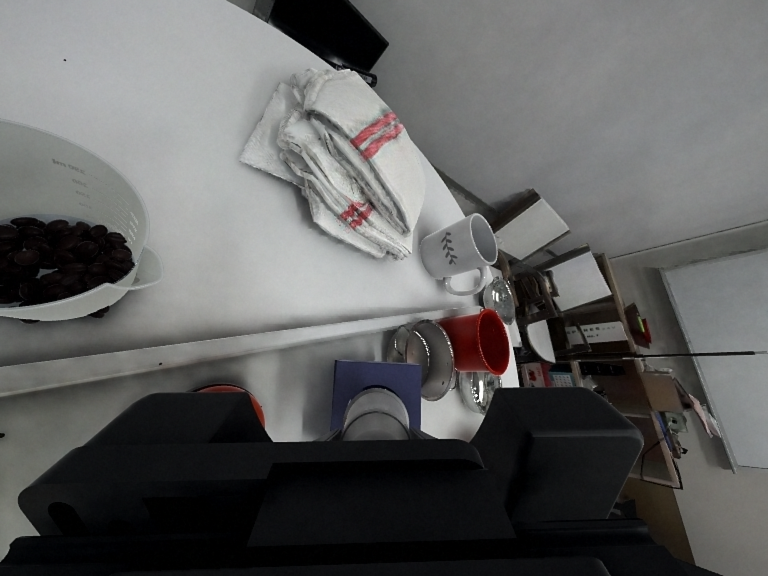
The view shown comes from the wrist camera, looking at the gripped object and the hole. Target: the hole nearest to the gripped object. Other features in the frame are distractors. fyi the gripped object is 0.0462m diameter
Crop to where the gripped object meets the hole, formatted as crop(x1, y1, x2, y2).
crop(310, 360, 460, 510)
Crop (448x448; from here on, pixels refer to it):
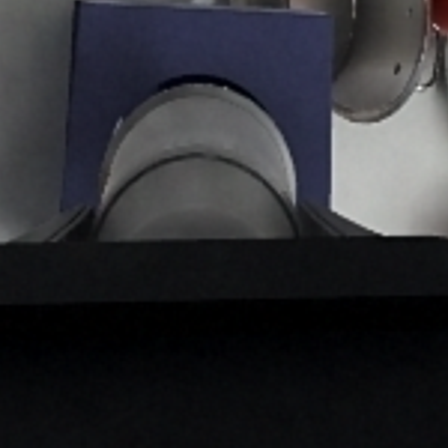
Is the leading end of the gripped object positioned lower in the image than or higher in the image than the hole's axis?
higher
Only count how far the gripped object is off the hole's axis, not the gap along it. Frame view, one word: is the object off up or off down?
up
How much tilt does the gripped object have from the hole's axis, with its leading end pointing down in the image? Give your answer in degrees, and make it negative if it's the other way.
-0.9
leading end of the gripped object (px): [197, 187]
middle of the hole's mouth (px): [196, 170]
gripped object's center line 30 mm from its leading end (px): [197, 230]
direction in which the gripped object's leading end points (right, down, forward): [-0.03, 0.24, 0.97]
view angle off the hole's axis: 12.6 degrees
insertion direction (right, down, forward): [-0.03, 0.25, 0.97]
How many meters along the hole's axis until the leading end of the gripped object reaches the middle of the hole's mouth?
Unclear when looking along the axis: roughly 0.0160 to 0.0400 m. A look from the side would settle it.
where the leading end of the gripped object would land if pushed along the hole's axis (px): [197, 155]
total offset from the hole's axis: 0.0037 m
